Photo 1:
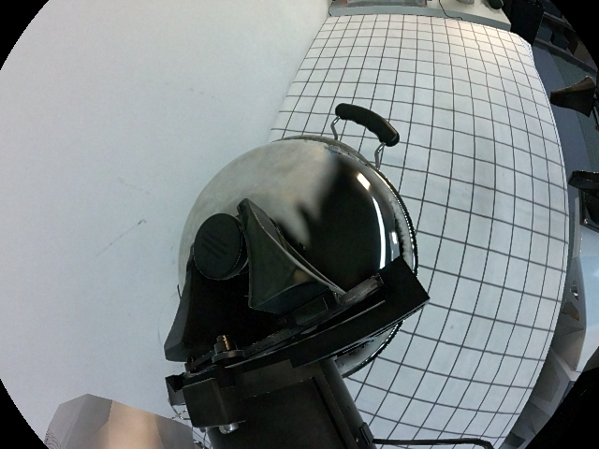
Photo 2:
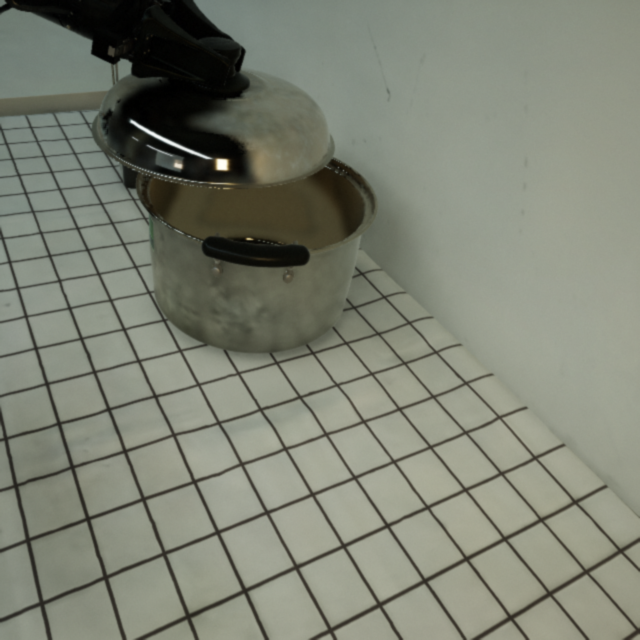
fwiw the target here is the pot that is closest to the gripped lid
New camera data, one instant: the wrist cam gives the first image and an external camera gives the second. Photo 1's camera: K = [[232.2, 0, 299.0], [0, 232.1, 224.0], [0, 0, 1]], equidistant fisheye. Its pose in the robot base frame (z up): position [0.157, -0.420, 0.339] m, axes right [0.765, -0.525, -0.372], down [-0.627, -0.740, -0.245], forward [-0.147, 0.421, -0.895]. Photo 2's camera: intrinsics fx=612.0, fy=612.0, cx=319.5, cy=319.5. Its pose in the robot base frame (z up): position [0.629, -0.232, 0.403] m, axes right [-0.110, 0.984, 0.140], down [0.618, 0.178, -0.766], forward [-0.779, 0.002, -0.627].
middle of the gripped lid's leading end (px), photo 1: (278, 259)
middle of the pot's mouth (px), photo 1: (281, 226)
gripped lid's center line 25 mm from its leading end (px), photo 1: (263, 255)
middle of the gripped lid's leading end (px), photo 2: (217, 132)
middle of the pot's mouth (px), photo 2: (260, 186)
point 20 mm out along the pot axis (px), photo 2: (262, 166)
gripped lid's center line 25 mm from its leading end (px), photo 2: (218, 105)
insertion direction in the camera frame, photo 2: [-0.14, 0.77, 0.63]
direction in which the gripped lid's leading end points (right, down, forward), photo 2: [-0.13, 0.77, 0.63]
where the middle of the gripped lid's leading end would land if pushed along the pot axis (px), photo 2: (216, 174)
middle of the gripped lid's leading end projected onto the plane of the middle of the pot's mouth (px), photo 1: (298, 264)
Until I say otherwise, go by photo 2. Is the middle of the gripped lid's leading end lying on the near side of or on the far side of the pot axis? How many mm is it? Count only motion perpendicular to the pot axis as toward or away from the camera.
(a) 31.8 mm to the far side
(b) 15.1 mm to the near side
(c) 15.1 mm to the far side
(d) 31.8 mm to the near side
c
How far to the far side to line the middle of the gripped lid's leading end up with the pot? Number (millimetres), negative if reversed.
-15.1
